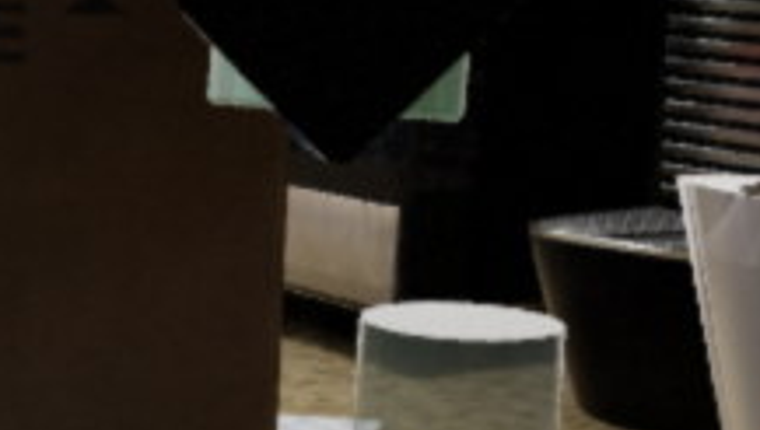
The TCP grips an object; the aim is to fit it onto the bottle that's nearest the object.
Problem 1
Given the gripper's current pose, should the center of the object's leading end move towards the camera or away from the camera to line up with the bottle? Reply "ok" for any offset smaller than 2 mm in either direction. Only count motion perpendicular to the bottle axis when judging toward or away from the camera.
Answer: Towards

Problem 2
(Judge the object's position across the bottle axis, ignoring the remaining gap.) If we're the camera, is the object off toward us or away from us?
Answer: away from us

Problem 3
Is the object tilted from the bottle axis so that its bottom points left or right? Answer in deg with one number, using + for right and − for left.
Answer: -1

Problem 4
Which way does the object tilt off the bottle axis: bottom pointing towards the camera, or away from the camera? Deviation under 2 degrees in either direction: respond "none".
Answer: Towards

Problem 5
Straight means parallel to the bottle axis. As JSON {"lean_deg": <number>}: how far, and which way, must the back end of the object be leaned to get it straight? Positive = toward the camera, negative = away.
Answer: {"lean_deg": 4}
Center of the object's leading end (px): (336, 112)
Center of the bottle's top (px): (463, 320)
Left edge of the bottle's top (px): (359, 315)
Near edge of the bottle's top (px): (465, 340)
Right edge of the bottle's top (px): (565, 325)
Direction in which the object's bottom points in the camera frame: [-0.07, 0.99, -0.11]
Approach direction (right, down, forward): [-0.07, 1.00, -0.03]
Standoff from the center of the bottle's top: 18.1 mm
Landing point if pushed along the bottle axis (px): (322, 300)
